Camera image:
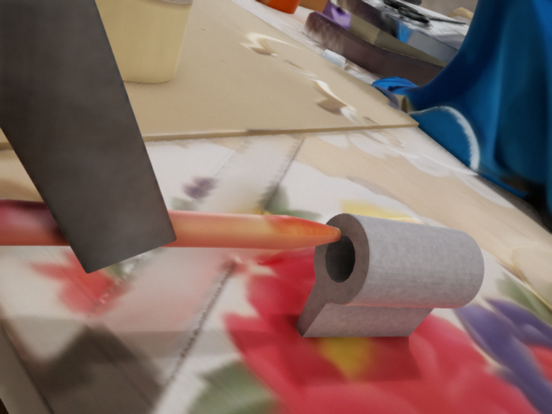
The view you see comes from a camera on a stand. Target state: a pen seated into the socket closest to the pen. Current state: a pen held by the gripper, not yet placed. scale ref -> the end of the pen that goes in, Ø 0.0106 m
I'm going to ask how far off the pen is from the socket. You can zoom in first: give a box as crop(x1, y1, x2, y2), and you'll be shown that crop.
crop(230, 110, 420, 300)
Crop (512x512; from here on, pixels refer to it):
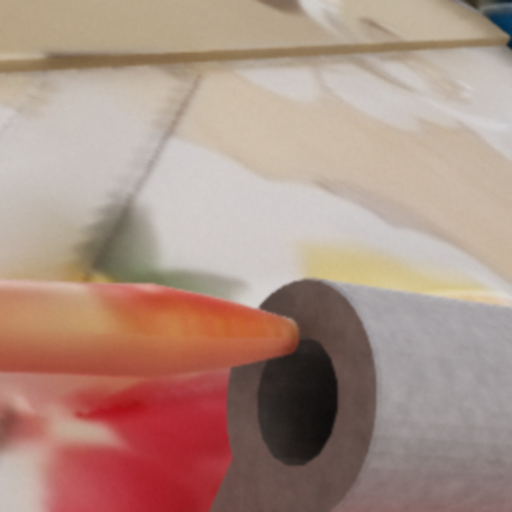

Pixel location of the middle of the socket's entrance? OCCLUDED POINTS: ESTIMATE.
(295, 400)

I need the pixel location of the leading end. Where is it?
(287, 336)

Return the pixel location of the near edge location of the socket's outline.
(338, 406)

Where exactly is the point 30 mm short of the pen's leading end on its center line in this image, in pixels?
(71, 328)

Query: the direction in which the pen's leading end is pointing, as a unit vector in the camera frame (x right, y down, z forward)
[0.85, 0.06, 0.53]

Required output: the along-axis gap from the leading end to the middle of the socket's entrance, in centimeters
0.13 cm

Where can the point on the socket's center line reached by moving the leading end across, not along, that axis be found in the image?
(287, 399)

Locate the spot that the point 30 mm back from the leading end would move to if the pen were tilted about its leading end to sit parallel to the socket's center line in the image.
(68, 310)

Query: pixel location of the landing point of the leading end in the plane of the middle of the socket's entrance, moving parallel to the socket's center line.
(296, 337)

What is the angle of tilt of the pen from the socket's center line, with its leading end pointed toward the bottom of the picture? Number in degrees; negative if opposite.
-3.8

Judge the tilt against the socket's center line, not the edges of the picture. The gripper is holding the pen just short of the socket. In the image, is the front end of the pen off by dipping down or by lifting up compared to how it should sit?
up

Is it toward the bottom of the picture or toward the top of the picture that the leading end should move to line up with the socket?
down

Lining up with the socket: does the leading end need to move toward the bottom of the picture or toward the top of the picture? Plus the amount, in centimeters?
down, 0.75 cm

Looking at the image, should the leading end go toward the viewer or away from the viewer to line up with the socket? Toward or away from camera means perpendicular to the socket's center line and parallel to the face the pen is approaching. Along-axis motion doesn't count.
toward

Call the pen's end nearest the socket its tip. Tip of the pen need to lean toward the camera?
Yes

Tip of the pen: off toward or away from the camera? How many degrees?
Away, 1.7°
